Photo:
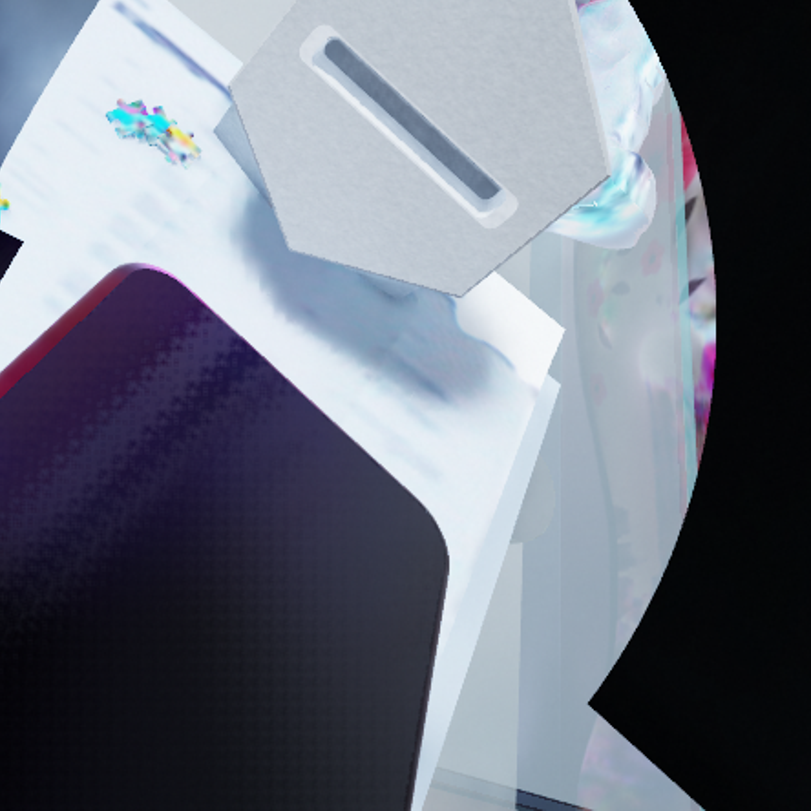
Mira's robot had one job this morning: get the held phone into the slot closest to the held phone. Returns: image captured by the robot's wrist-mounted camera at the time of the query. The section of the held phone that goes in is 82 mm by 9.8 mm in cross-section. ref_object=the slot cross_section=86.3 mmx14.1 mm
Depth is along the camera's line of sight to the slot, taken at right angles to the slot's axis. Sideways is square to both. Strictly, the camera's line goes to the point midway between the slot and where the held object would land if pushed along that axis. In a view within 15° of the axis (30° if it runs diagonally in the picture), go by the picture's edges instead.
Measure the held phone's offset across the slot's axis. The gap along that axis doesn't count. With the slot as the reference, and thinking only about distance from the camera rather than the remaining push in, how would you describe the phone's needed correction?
Closer to the camera

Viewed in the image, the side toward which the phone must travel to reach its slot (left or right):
Left
